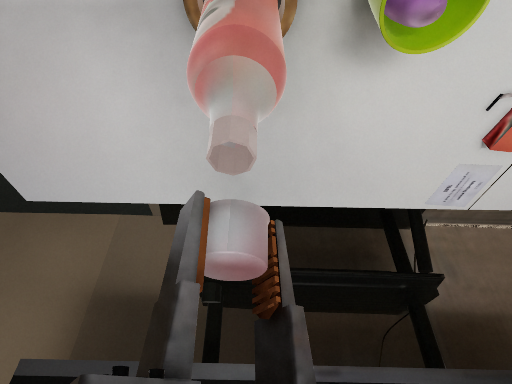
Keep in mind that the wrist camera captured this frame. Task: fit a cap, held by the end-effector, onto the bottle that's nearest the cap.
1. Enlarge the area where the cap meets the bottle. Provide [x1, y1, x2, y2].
[130, 140, 320, 330]
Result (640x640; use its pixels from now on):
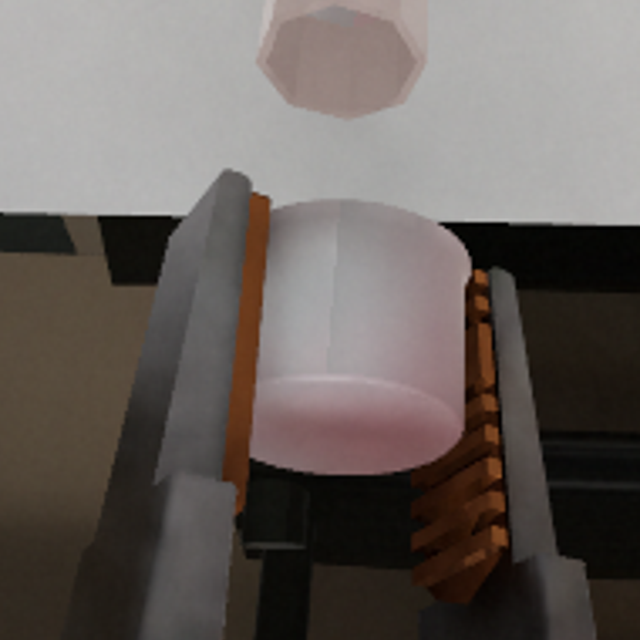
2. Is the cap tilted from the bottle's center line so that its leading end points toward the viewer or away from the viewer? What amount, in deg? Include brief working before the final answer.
If it were straight, the cap would be seen about 56° from end-on
It's seen about 60° from end-on
Its rear end leans 60 - 56 = 4° away from the viewer, so its leading end points toward the viewer
So: 4 deg toward
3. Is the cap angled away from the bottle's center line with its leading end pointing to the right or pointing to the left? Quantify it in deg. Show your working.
Leading end at (349, 267)
20 mm back along its center line: (338, 414)
If it were straight, that would be at (339, 410)
The difference has a component of 0.8 px to the left
At about 8.53 px/mm, that's 0.8 / 8.53 = 0.1 mm
Its rear end leans asin(0.1 / 20) = 0° that way
So: 0 deg
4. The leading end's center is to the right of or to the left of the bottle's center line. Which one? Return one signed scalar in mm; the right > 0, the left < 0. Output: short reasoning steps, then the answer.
Leading end at (349, 267), bottle at (341, 62)
Gap along the axis ≈ 30.4 mm
Pushed straight on, it lands at (360, 97)
Its miss has a component of 21.2 px to the right
Scale that way ≈ 6.89 px/mm
Offset = 21.2 / 6.89 = 3.1 mm
So: 3.1
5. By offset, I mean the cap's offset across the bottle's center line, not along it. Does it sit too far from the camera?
Yes.
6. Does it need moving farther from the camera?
No.
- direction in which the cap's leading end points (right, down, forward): [0.02, -0.81, 0.58]
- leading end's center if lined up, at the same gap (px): (326, 235)
